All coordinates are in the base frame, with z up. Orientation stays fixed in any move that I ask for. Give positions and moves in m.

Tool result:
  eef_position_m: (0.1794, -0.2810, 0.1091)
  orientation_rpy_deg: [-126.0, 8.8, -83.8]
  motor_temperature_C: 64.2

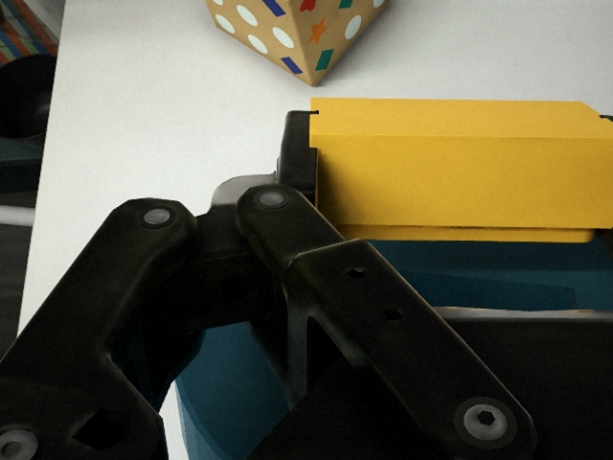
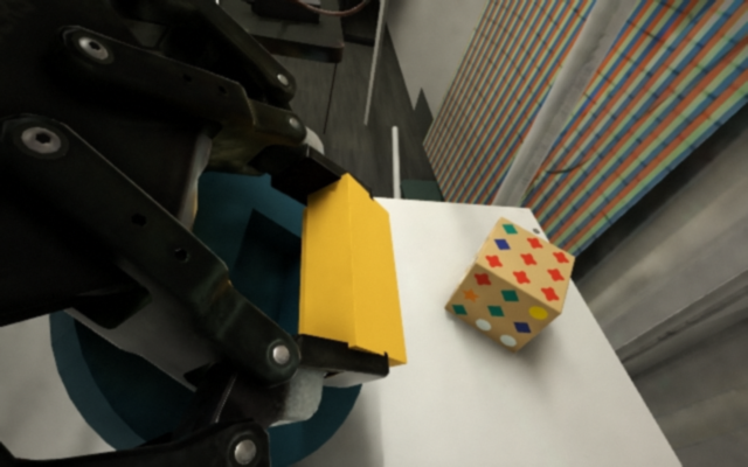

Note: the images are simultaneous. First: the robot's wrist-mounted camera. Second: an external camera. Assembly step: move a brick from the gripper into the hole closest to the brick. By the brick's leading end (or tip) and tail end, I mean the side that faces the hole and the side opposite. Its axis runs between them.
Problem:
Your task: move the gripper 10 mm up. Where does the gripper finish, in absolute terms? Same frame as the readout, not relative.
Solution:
(0.1794, -0.2810, 0.1191)
